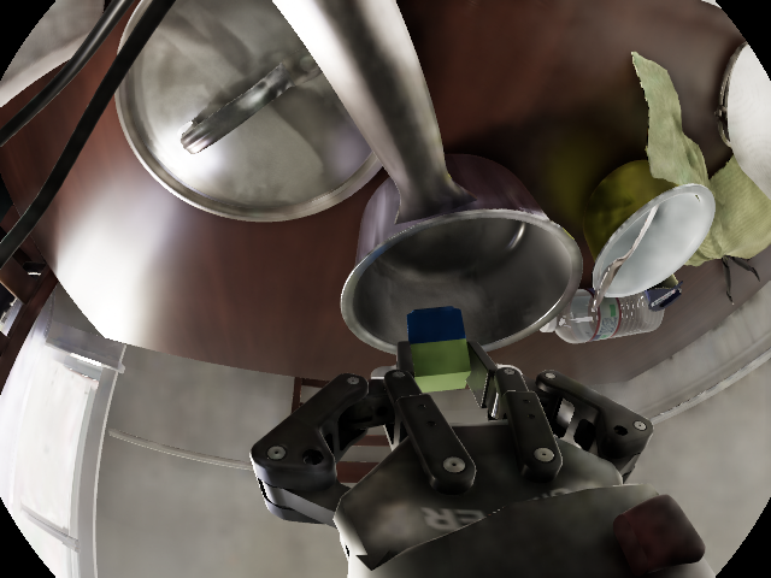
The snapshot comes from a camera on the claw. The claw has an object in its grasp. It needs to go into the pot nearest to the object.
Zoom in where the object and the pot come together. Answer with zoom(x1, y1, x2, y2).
zoom(260, 100, 700, 540)
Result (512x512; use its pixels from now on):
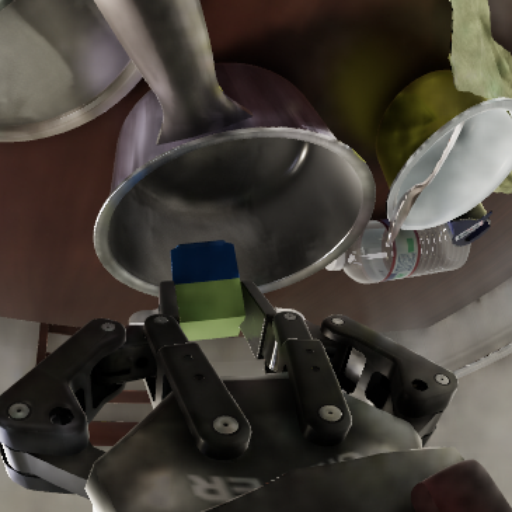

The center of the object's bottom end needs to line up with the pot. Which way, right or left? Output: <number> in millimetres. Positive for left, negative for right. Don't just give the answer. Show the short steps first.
Leading end at [201, 254], pot at [240, 239]
Gap along the axis ≈ 2.3 mm
Pushed straight in, it lands at [200, 250]
Its miss has a component of 40.8 px left
Scale that way ≈ 1.85 px/mm
Offset = 40.8 / 1.85 = 22.1 mm
Answer: -22.1

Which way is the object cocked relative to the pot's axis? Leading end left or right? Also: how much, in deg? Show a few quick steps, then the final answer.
Leading end at [201, 254]
30 mm back along its center line: [207, 305]
If it were straight, that would be at [207, 305]
The difference has a component of 0.7 px left
At about 1.99 px/mm, that's 0.7 / 1.99 = 0.4 mm
Its rear end leans asin(0.4 / 30) = 1° that way, so its leading end points right
Answer: right, 1 degree

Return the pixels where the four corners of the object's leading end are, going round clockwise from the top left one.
[174, 243], [227, 238], [224, 263], [177, 268]

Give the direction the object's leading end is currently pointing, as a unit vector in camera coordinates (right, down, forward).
[-0.03, -0.81, 0.58]

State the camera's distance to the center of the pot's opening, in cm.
19.0 cm

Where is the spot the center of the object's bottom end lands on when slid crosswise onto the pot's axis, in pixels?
[240, 243]
